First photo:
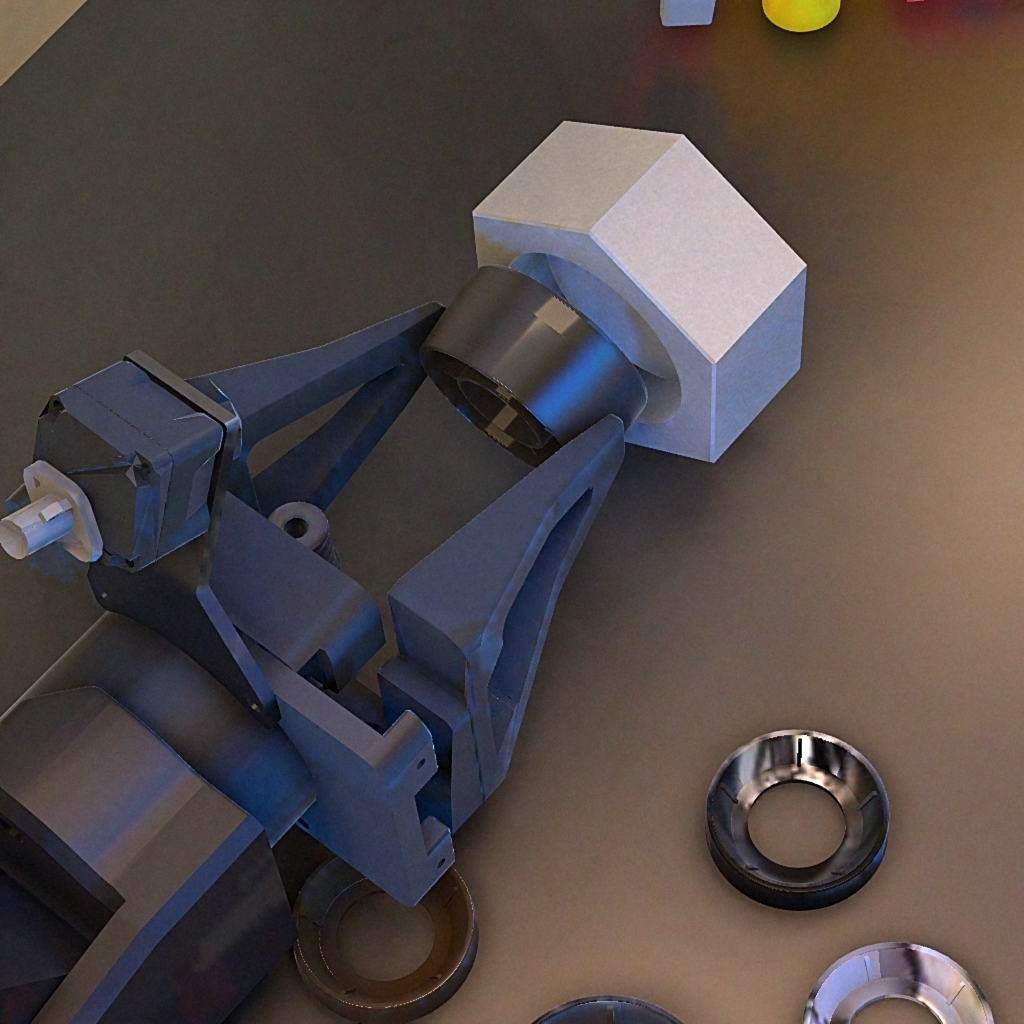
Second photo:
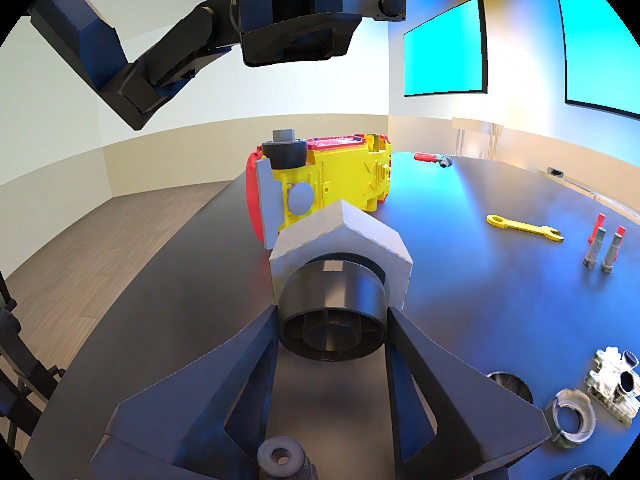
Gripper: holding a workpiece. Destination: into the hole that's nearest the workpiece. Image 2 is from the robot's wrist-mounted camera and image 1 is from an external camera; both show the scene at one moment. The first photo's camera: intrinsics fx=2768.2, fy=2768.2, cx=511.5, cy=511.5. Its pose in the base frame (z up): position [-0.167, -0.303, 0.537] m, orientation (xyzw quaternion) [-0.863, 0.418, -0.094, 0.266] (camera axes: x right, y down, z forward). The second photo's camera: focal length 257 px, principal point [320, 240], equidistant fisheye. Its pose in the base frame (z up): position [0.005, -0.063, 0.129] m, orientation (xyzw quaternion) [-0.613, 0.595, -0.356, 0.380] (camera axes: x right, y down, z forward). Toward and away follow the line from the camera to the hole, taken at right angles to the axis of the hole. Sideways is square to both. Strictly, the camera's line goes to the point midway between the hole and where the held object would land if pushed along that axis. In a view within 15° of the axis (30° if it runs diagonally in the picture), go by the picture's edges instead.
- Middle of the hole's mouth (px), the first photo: [592, 339]
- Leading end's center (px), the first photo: [563, 335]
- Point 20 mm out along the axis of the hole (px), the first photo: [534, 400]
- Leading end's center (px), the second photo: [332, 296]
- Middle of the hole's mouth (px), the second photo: [340, 296]
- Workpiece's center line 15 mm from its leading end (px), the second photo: [332, 323]
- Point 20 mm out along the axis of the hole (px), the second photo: [341, 325]
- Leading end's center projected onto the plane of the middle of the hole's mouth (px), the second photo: [332, 289]
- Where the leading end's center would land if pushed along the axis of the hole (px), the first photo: [578, 320]
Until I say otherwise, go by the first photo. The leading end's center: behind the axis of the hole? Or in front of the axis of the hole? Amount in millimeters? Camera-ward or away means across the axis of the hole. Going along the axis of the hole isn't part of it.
2 mm in front
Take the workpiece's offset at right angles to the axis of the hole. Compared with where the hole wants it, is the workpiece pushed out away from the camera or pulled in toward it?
Pulled in
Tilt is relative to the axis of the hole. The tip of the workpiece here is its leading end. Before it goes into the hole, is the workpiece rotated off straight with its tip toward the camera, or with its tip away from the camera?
It's rotated with its tip toward the camera.
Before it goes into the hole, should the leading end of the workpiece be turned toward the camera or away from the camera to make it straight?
away
